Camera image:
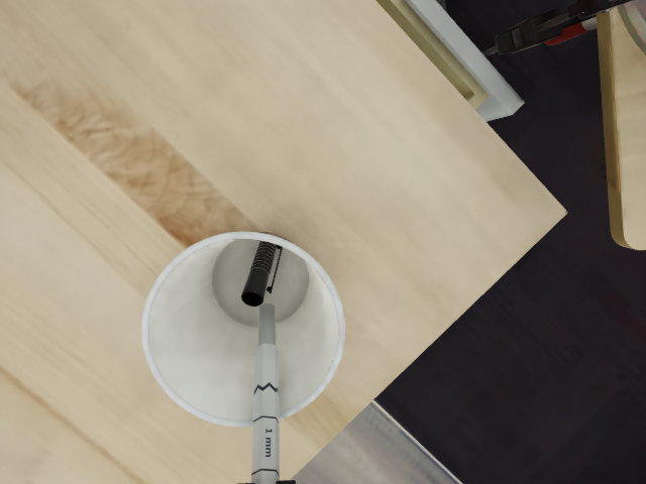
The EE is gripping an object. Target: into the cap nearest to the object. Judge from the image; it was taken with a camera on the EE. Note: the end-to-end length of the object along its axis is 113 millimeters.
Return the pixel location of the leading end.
(267, 309)
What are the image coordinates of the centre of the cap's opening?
(252, 299)
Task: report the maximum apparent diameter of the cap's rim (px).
19 px
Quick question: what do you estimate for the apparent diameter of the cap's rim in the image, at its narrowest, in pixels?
13 px
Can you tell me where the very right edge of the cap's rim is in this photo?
(261, 301)
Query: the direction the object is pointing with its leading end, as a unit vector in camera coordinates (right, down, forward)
[-0.08, -0.65, 0.76]
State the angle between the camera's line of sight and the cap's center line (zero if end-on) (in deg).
48.6°
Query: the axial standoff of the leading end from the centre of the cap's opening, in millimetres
6.2 mm
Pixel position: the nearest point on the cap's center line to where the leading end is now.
(249, 307)
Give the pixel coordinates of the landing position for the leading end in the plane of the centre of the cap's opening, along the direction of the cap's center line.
(269, 300)
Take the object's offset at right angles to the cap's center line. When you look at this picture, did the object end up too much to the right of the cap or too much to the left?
right
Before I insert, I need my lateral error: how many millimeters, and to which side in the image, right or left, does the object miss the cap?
9.2 mm, right
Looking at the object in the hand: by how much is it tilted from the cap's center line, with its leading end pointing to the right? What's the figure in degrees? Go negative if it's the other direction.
-10.1
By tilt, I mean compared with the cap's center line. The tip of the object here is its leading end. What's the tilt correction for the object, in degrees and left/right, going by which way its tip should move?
10.1° right
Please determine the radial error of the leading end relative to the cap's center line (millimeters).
9.5 mm
